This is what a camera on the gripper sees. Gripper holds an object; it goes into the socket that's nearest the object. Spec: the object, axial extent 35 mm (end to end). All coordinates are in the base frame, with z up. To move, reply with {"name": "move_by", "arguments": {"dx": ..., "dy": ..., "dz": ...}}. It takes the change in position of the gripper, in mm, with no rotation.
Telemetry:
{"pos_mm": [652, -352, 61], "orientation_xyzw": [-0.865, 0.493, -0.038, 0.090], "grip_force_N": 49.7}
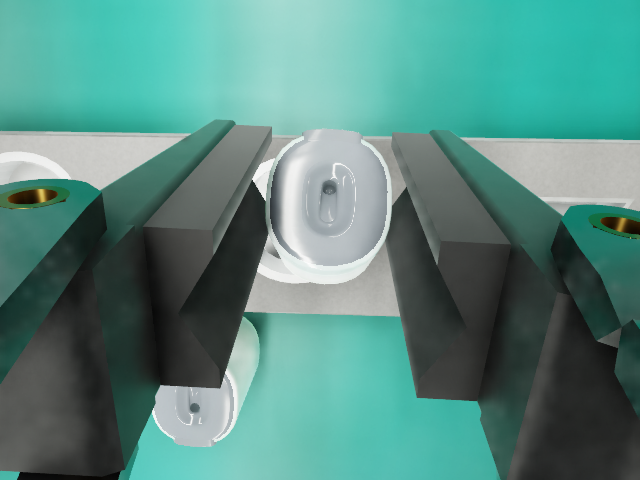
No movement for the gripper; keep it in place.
{"name": "move_by", "arguments": {"dx": 0, "dy": 0, "dz": 0}}
